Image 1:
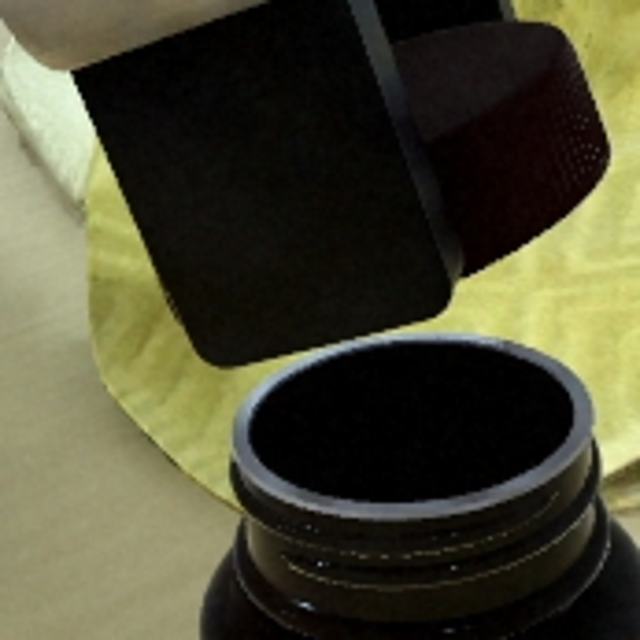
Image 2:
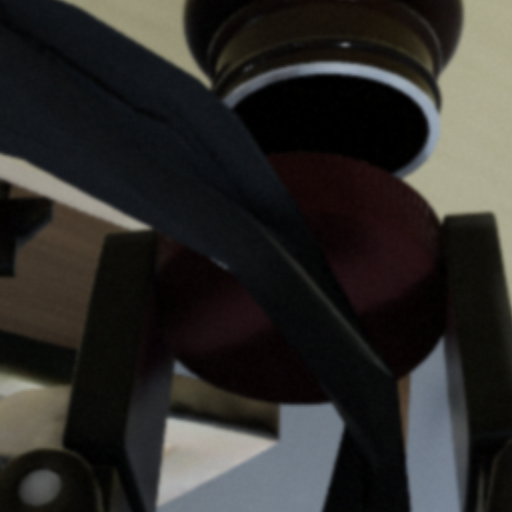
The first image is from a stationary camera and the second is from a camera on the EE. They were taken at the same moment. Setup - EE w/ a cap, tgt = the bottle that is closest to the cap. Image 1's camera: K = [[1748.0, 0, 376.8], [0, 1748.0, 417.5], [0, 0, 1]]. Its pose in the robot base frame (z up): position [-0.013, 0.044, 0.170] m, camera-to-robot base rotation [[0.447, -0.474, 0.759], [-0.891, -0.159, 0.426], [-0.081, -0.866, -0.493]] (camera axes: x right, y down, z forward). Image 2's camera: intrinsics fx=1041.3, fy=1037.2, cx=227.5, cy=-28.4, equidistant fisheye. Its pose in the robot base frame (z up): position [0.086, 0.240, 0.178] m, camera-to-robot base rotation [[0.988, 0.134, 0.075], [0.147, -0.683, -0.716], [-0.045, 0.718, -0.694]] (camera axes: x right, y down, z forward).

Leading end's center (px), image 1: (387, 224)
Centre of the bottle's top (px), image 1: (411, 414)
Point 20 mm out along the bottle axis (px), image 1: (395, 223)
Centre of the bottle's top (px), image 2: (325, 137)
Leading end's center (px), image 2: (301, 262)
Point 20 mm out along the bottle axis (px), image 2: (327, 252)
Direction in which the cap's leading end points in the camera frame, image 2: [0.06, -0.49, 0.87]
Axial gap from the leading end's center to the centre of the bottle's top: 21.5 mm
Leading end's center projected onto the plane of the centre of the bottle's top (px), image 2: (301, 139)
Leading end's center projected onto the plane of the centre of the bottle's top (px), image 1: (405, 433)
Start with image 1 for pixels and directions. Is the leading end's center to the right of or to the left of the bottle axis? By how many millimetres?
Left, 0.7 mm
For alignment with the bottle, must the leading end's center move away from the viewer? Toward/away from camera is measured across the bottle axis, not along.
Yes
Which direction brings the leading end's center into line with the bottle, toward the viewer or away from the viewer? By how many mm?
Away, 3.6 mm
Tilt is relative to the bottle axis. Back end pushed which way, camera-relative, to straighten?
Toward the camera.
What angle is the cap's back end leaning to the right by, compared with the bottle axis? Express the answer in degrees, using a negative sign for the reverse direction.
-16
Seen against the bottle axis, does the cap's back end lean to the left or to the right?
Left
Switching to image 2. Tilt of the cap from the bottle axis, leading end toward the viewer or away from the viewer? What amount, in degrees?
Away, 16°
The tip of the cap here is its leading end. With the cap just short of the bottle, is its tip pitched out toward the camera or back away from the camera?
Back away from the camera
